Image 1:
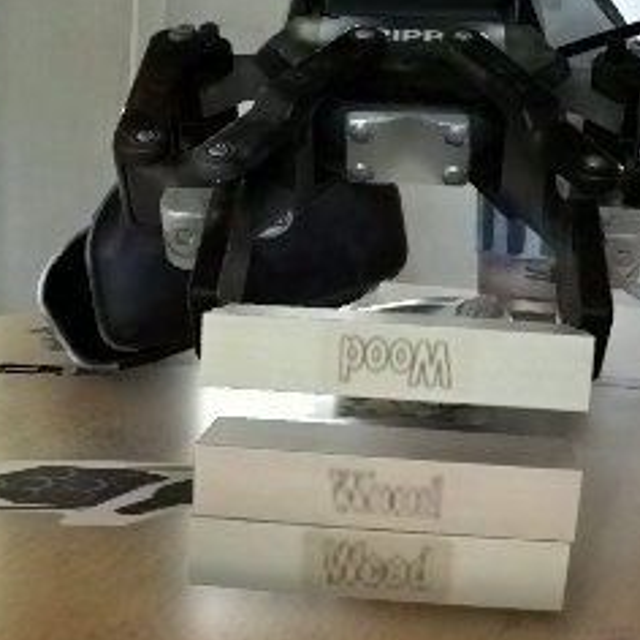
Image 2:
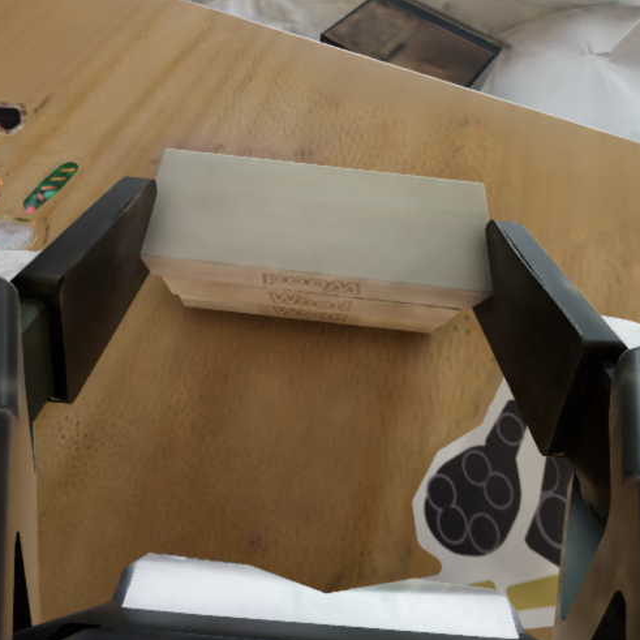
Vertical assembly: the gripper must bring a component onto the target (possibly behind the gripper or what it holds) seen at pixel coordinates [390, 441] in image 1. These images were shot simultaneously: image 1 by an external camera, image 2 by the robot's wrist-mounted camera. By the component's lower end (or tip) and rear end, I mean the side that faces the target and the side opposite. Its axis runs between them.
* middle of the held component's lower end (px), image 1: (395, 389)
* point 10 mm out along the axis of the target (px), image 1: (393, 392)
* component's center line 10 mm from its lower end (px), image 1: (398, 340)
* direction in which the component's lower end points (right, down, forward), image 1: [-0.05, 0.98, 0.17]
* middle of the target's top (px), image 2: (315, 246)
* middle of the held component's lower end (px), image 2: (316, 239)
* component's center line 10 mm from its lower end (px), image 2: (319, 223)
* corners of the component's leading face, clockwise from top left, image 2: (176, 176), (463, 208), (473, 310), (147, 275)
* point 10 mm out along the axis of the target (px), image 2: (318, 230)
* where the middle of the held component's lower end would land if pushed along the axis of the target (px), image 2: (313, 255)
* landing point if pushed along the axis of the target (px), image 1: (392, 438)
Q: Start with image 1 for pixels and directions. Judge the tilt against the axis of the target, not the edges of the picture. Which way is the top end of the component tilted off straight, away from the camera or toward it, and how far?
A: Away from the camera, 4 degrees
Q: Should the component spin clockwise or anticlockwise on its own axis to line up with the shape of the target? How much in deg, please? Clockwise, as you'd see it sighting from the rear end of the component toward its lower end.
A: 0°
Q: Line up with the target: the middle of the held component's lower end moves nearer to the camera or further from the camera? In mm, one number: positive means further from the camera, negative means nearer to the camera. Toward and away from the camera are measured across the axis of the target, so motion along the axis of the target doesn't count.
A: -2.3
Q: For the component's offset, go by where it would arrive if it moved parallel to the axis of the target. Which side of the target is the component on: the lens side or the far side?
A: the far side
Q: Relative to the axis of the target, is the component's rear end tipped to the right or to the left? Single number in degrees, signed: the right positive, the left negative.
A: 0
